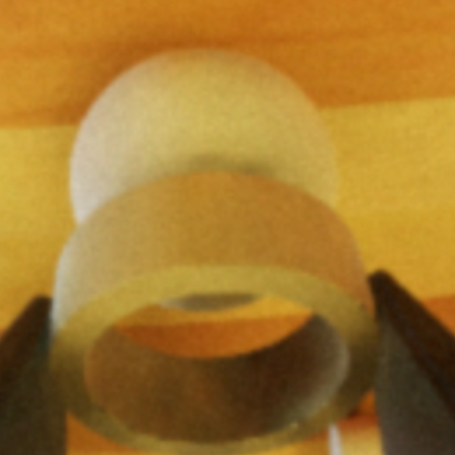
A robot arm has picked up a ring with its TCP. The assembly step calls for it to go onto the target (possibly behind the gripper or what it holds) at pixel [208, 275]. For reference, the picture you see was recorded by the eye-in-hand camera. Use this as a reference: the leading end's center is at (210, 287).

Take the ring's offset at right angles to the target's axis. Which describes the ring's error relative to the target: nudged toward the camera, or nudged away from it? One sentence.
It's nudged away from the camera.
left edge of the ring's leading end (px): (59, 292)
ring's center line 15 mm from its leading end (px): (216, 376)
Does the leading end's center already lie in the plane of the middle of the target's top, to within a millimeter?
yes
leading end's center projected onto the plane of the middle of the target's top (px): (210, 285)
